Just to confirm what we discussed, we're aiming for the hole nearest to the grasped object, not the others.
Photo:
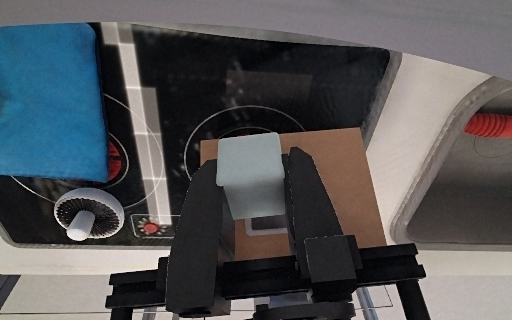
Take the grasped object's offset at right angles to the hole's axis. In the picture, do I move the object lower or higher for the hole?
Move it higher in the picture.
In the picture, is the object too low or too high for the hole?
It's too low in the picture.
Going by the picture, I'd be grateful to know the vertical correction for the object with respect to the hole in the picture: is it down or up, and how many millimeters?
Up, 4.3 mm
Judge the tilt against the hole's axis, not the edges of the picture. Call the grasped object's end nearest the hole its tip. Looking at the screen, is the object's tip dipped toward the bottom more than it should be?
Yes
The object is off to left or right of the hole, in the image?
Left
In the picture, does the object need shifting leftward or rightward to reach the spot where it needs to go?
It needs shifting rightward.
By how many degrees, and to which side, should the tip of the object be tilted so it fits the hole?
5° to the left
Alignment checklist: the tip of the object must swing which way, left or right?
left
